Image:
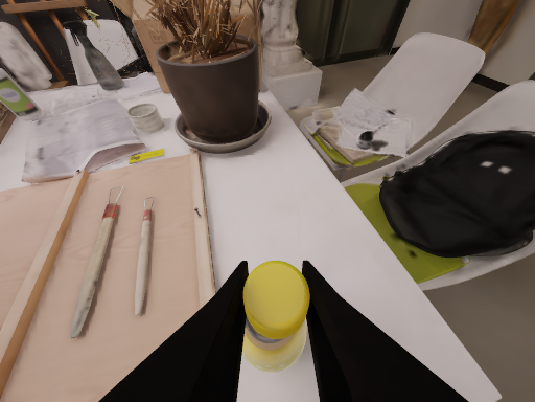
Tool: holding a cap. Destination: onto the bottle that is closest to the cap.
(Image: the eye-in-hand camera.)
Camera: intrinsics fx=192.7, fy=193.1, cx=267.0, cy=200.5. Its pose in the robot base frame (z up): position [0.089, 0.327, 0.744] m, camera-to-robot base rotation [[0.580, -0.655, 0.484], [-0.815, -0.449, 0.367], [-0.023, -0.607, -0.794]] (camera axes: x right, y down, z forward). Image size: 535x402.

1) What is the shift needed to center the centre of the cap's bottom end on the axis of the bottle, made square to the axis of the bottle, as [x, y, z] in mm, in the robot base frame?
[-4.7, 0.9, 0.0]
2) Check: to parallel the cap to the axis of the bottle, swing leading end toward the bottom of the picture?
no
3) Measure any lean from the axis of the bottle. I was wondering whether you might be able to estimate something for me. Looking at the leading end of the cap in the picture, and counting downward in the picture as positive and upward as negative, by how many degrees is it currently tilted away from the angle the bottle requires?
+4.9°
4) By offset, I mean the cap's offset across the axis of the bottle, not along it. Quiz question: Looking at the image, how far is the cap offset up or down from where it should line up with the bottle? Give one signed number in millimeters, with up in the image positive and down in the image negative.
+3.4 mm
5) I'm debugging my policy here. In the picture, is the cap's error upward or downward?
Upward
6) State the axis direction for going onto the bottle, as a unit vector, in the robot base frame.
[0.00, 0.00, -1.00]
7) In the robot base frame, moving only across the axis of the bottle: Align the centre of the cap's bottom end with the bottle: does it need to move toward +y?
yes
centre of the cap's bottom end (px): [275, 302]
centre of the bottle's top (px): [269, 310]
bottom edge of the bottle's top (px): [269, 341]
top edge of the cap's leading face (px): [275, 271]
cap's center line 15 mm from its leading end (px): [276, 292]
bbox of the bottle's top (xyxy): [244, 284, 294, 341]
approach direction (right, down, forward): [0.02, 0.61, 0.79]
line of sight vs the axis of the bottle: 7.9°
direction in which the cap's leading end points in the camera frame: [0.02, 0.67, 0.74]
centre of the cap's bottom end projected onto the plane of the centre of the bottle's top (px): [275, 303]
